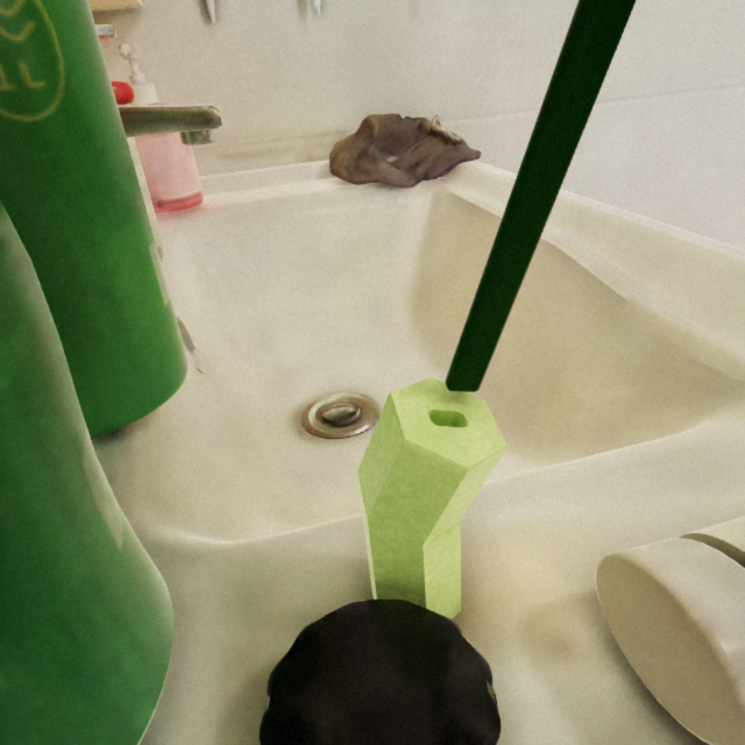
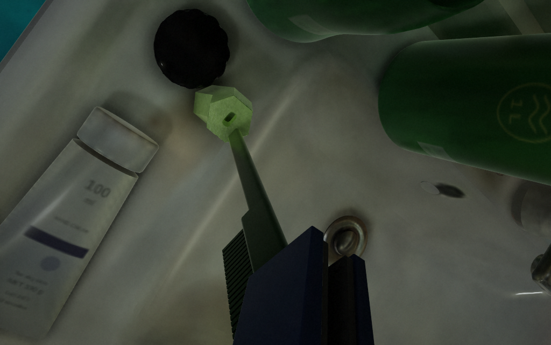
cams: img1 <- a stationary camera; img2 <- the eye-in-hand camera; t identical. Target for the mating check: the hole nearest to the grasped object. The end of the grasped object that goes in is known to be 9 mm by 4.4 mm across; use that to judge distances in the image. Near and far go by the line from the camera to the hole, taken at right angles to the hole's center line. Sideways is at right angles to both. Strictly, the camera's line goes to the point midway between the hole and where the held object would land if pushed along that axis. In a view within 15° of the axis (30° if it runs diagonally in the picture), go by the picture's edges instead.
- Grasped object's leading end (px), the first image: (460, 388)
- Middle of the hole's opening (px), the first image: (448, 418)
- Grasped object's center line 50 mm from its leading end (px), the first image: (533, 196)
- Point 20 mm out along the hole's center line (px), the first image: (481, 355)
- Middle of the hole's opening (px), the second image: (229, 119)
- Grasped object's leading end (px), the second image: (234, 134)
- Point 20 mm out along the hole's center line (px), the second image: (228, 126)
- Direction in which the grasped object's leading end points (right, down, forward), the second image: [-0.16, -0.30, 0.94]
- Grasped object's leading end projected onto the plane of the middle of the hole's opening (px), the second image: (234, 132)
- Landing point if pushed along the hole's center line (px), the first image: (455, 398)

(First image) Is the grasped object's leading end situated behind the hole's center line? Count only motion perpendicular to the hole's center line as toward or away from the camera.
Yes

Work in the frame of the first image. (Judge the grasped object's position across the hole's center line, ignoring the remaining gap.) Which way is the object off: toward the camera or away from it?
Away from the camera, 9.1 mm.

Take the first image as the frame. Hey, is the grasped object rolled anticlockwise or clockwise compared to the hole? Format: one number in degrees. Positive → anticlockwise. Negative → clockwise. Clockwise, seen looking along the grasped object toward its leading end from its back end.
-2

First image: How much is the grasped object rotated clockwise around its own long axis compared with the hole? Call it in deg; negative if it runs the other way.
2

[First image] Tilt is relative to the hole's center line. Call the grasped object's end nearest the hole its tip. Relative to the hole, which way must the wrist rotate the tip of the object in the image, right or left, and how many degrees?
Left, 5 degrees

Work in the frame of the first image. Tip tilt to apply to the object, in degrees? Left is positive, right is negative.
+5°

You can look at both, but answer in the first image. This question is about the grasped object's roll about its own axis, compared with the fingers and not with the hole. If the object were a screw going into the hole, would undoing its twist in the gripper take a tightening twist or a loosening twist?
It would take a loosening twist of 6 degrees.

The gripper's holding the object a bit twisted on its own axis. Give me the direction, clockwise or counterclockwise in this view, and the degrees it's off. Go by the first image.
Clockwise, 6°

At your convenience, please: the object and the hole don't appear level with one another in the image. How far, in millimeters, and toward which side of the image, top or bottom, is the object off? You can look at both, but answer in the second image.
Toward the bottom, 8.8 mm

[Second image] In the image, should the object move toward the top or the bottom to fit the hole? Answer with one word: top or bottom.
top
